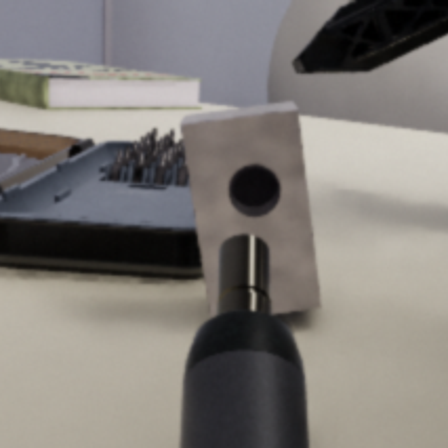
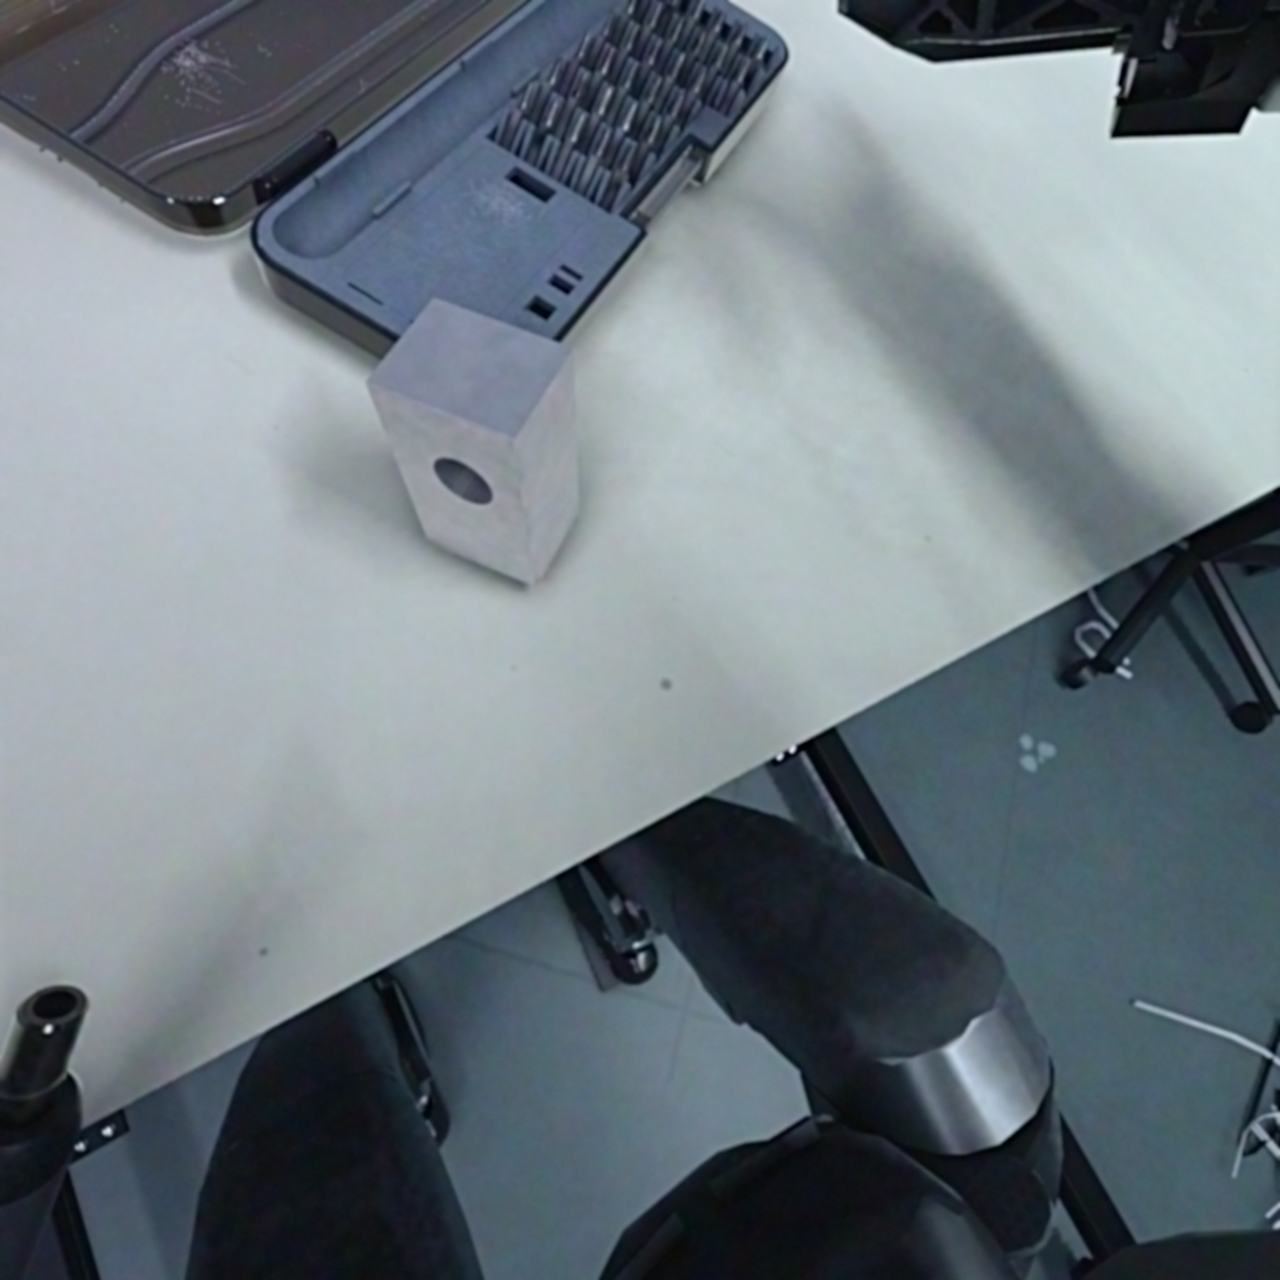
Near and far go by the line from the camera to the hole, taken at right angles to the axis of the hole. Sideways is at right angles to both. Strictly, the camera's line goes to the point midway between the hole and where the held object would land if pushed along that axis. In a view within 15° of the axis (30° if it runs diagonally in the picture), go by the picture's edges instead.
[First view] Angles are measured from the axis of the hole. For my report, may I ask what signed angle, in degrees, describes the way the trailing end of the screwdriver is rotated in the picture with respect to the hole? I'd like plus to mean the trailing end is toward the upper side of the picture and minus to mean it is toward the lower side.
-34°
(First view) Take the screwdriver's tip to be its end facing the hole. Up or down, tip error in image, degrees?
Up 34°
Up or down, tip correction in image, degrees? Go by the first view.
Down 34°
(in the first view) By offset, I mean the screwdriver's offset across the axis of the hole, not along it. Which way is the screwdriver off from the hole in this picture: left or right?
left
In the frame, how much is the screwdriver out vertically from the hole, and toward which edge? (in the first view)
8.3 mm, toward the top edge
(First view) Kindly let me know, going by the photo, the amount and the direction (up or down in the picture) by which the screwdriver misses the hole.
Up, 8.3 mm
